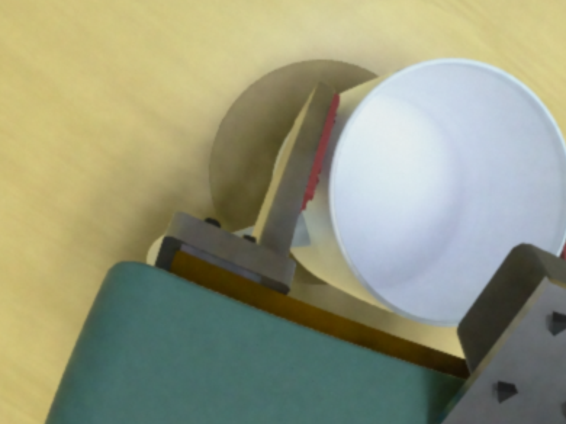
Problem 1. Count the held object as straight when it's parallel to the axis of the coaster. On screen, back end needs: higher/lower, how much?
Lower, 6°

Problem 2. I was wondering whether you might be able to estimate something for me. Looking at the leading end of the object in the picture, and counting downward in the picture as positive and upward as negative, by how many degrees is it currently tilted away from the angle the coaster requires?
+6°

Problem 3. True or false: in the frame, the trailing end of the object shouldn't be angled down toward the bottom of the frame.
False

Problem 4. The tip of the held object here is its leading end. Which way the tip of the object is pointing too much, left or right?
It points too much to the left.

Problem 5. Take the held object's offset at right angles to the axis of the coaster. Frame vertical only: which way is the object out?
Toward the bottom

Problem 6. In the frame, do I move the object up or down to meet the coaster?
up

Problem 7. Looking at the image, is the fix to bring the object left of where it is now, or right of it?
The fix is to bring it left.
